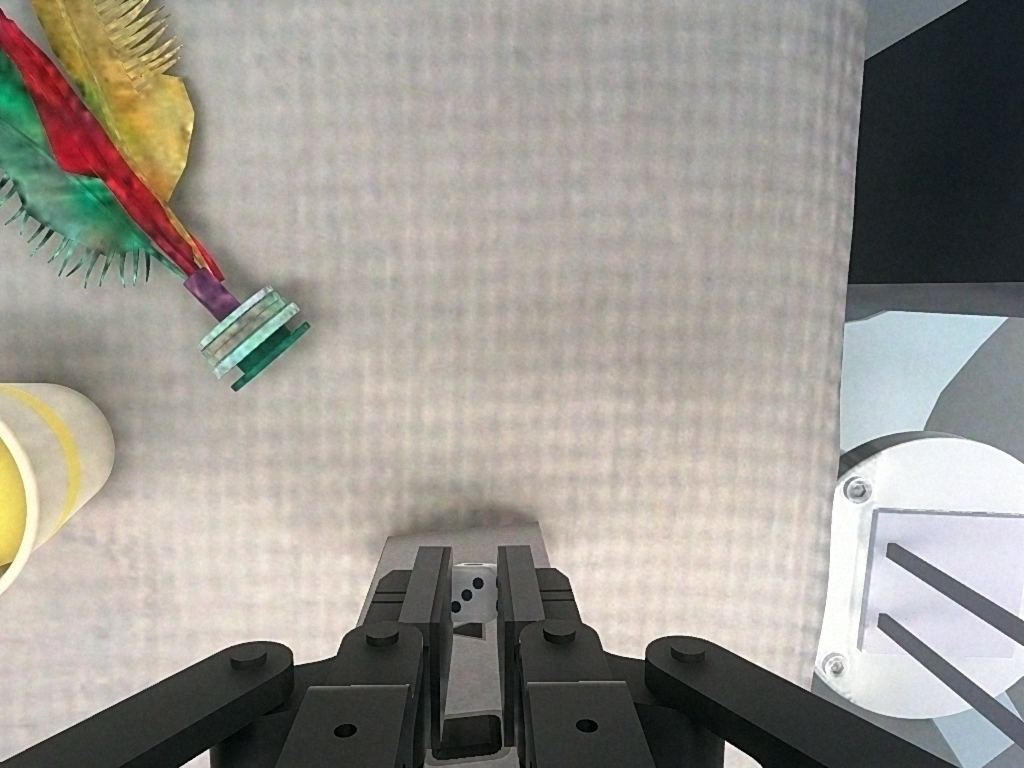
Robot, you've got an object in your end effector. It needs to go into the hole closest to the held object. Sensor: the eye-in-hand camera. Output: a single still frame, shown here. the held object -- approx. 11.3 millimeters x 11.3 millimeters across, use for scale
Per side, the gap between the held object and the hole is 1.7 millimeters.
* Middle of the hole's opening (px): [467, 736]
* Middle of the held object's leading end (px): [473, 619]
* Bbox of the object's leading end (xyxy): [441, 615, 504, 624]
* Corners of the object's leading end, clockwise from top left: [441, 623], [455, 615], [504, 616], [493, 624]
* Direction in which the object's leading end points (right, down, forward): [0.01, 0.99, -0.16]
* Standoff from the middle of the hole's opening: 25.7 mm
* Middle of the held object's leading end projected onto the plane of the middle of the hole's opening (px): [485, 734]

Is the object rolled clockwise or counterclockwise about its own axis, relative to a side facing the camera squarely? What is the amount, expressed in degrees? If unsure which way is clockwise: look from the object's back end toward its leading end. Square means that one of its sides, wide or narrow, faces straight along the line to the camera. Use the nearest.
Clockwise, 14°

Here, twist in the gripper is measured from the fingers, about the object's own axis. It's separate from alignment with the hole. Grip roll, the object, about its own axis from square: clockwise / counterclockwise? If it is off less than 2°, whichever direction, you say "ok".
Clockwise

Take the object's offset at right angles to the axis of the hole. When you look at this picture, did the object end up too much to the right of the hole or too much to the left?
right

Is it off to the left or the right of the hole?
right

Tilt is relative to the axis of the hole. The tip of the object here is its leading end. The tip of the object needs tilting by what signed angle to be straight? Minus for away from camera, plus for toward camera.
-16°

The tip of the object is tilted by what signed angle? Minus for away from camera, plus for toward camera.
+16°

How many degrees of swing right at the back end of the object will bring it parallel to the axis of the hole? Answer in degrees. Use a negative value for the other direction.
-6

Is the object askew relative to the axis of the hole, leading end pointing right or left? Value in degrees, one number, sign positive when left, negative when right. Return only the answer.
6

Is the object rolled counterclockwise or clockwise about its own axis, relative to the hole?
Clockwise

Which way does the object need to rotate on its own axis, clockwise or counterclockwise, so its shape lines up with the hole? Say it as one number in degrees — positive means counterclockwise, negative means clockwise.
13
